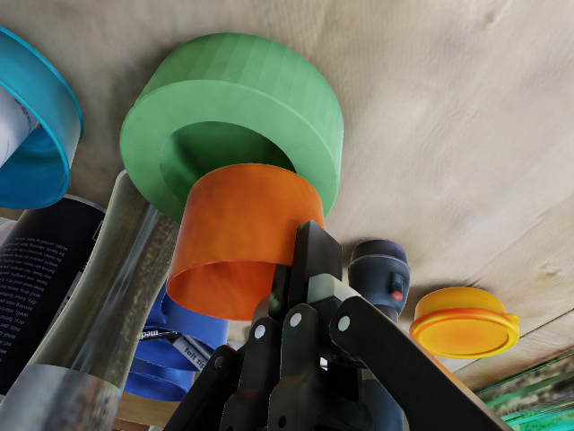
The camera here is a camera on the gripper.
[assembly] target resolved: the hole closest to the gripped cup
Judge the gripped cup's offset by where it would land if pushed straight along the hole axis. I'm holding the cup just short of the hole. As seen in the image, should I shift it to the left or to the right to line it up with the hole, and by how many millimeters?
To the left, 15.7 mm
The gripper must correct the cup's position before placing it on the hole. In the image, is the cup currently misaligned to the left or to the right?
To the right
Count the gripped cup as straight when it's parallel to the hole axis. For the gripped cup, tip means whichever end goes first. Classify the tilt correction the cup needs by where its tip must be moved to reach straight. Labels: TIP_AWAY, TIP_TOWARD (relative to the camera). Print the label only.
TIP_AWAY
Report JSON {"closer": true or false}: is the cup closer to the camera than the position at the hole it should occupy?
{"closer": false}
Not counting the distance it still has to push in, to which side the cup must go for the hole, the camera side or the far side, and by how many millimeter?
To the camera side, 2.8 mm.
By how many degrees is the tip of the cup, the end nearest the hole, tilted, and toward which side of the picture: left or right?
10° to the left
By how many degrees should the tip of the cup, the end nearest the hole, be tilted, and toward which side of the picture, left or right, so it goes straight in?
10° to the right
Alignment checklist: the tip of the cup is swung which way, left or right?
left
